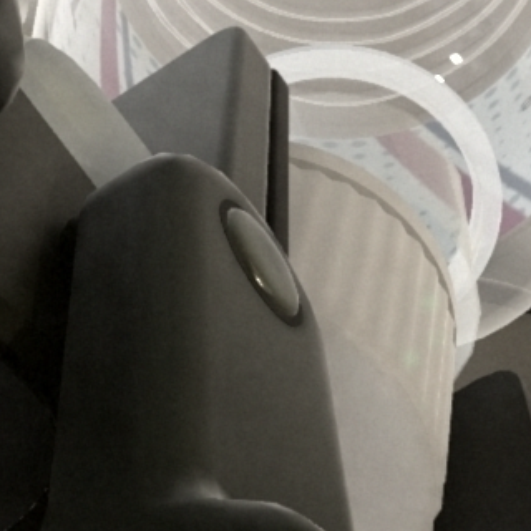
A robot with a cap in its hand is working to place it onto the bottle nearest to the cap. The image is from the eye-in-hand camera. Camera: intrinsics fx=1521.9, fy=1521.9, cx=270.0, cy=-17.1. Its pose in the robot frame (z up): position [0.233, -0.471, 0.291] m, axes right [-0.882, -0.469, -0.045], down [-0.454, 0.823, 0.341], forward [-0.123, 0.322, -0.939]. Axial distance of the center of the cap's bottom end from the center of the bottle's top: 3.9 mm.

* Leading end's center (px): (263, 310)
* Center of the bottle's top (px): (329, 311)
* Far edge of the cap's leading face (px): (257, 467)
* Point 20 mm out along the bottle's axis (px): (326, 487)
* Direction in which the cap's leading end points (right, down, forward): [0.14, -0.35, 0.93]
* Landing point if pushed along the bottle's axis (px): (266, 282)
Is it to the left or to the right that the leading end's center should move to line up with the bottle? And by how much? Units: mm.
4.8 mm right
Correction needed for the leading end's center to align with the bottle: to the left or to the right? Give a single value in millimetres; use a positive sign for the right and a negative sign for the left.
4.8
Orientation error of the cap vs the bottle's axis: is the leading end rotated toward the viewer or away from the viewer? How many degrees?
1 deg toward
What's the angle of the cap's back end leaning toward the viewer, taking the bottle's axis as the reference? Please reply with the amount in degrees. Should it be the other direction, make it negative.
-1
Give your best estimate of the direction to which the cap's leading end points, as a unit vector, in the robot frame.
[-0.08, -0.06, -0.99]
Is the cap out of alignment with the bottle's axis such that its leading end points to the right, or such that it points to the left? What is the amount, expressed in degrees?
6 deg right
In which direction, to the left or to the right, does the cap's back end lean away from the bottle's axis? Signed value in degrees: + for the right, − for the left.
-6
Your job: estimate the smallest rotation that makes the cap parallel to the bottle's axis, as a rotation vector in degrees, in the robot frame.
[3, -5, 0]
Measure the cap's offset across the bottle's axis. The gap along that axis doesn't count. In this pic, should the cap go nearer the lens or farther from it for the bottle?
Farther
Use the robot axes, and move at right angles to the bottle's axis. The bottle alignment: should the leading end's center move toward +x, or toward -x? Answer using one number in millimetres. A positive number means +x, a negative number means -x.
-5.3
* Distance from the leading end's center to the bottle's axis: 5.3 mm
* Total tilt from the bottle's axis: 6 deg
